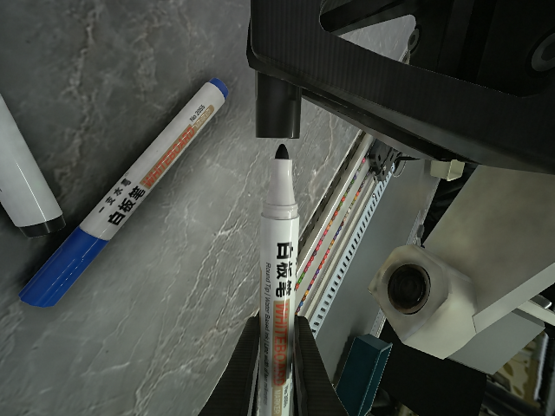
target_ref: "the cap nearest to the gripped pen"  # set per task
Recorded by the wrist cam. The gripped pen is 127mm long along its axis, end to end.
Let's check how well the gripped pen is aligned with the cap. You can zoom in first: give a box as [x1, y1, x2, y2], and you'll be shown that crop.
[240, 100, 360, 220]
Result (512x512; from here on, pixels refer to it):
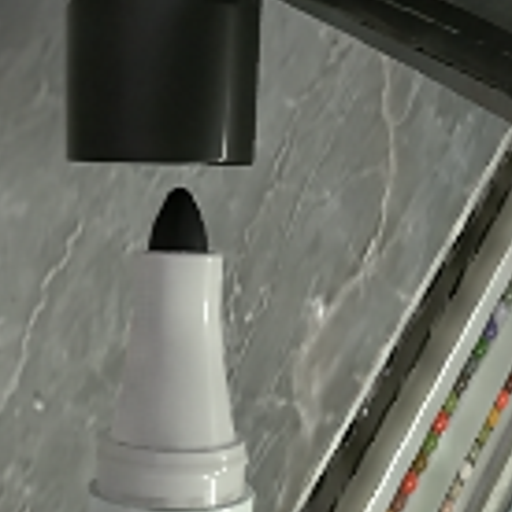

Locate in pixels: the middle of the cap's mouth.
(159, 163)

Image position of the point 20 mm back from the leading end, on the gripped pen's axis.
(172, 442)

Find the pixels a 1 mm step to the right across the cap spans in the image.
13.4

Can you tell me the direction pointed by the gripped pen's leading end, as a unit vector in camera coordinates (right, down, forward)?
[0.03, -0.97, -0.25]

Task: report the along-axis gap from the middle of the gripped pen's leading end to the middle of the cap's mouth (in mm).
1.6 mm

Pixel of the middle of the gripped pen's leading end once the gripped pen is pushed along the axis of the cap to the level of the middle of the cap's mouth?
(180, 164)

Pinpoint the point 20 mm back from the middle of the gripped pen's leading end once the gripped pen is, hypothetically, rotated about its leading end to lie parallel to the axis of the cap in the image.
(173, 438)

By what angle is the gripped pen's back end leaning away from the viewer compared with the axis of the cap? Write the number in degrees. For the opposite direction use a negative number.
-4

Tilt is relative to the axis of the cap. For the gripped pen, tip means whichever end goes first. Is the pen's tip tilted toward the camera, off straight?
No.

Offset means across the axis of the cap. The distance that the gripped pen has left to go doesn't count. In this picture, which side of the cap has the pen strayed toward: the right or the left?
It has strayed toward the right.
